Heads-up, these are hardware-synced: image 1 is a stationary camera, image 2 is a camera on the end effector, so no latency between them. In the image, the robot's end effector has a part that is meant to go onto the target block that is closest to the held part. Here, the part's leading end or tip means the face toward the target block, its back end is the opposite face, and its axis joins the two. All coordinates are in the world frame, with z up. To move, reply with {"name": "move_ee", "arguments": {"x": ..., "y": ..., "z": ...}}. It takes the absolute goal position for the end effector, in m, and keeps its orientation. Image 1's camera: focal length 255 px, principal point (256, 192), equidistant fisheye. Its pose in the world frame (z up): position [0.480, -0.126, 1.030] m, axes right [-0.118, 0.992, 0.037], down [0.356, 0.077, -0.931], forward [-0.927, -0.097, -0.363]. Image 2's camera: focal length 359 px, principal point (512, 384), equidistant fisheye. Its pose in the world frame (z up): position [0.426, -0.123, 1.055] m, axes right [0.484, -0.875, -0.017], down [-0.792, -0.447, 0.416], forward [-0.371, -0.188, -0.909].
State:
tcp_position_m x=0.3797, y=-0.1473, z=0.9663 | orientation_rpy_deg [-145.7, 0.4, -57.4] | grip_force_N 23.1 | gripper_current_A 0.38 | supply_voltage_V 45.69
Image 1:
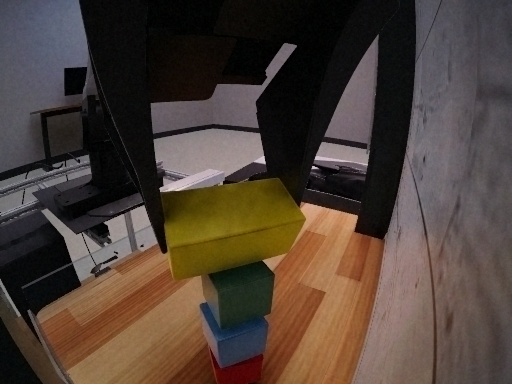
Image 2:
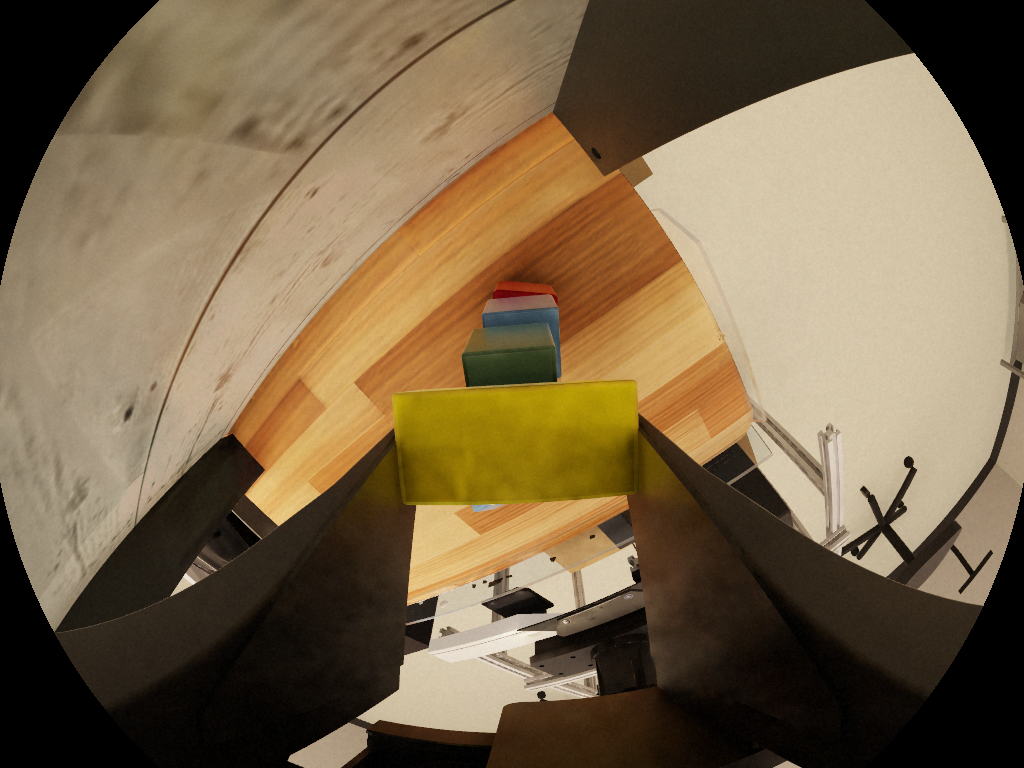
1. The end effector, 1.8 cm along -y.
{"name": "move_ee", "arguments": {"x": 0.3797, "y": -0.1653, "z": 0.9663}}
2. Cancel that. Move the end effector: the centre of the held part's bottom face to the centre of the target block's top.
{"name": "move_ee", "arguments": {"x": 0.3870, "y": -0.1410, "z": 0.9594}}
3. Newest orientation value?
[-145.7, 0.4, -57.4]
